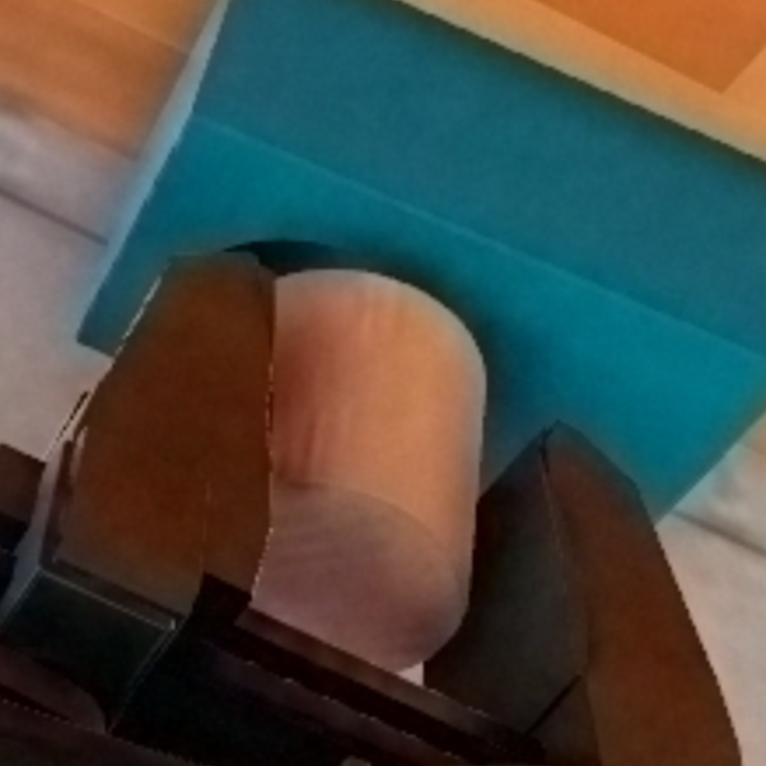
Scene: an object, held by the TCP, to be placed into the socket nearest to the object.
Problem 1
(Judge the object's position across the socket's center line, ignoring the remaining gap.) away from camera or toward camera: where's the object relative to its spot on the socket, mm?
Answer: toward camera, 6.4 mm
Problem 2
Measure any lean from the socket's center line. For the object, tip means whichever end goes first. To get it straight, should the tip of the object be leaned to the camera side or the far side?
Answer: Lean it 5.8° to the camera side.
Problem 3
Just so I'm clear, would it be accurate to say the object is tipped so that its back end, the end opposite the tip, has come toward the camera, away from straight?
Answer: Yes
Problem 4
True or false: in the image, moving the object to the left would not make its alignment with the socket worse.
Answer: True
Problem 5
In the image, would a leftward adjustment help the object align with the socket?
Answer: Yes
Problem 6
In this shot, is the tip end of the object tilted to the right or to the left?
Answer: It's tilted to the left.
